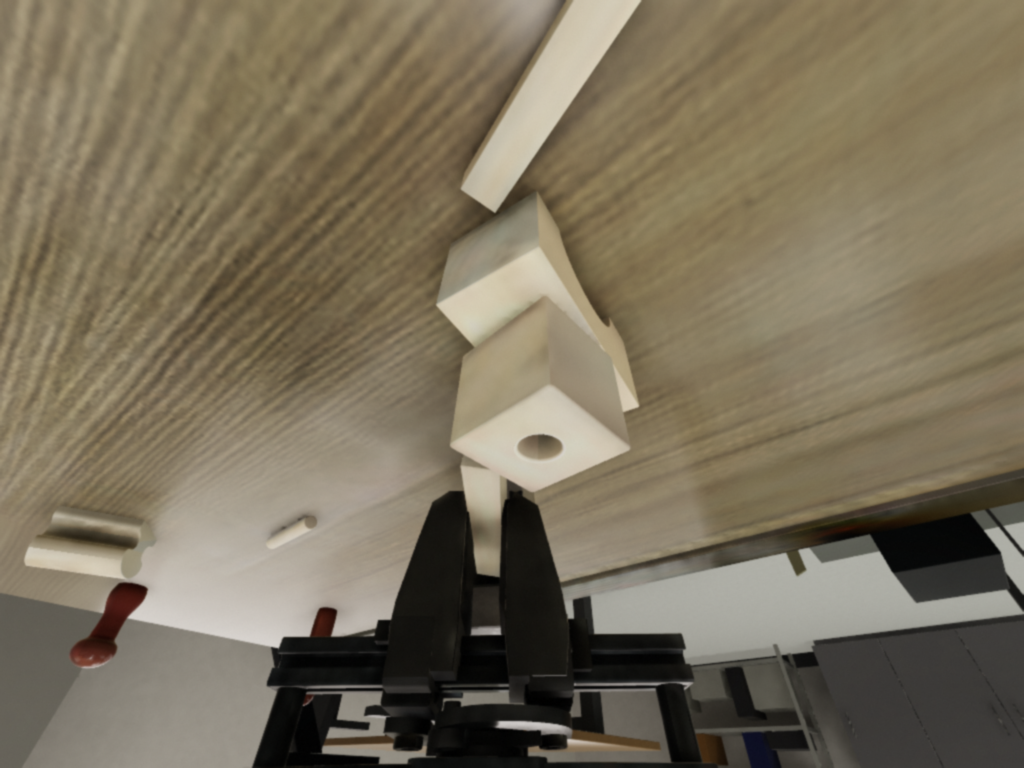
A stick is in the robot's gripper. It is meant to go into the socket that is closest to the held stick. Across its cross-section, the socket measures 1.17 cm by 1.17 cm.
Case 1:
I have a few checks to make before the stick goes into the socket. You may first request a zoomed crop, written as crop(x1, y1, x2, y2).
crop(430, 500, 560, 630)
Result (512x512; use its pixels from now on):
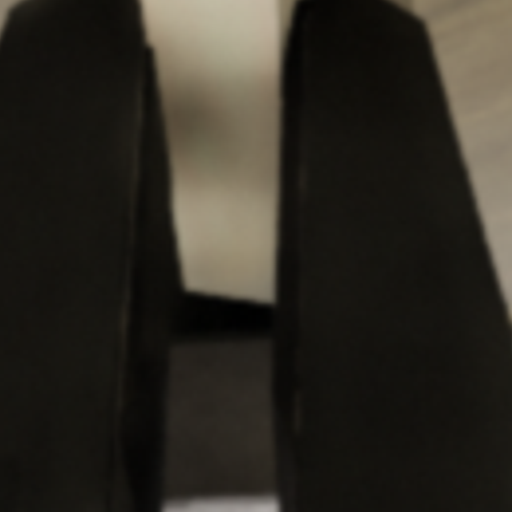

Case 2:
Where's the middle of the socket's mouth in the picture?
(229, 267)

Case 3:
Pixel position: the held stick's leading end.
(246, 245)

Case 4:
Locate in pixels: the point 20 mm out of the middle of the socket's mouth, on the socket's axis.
(167, 184)

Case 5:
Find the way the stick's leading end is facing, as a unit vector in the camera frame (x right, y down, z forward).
[0.00, 0.71, 0.70]

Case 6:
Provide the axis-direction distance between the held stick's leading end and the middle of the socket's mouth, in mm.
3.8 mm

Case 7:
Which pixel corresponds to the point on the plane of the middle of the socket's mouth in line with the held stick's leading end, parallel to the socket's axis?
(257, 260)

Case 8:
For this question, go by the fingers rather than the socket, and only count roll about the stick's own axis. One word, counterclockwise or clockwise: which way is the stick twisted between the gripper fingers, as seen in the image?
clockwise

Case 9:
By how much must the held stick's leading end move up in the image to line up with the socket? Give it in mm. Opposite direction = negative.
-0.5

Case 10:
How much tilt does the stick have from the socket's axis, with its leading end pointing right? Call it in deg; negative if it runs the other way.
-13

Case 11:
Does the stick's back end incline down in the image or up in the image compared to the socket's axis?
Up

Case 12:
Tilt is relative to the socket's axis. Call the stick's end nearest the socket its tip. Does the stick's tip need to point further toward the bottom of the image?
No

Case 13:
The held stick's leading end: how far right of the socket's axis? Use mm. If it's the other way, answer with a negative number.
2.7

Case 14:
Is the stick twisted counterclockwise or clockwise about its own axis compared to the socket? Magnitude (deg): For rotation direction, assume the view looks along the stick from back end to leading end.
Clockwise, 7 degrees
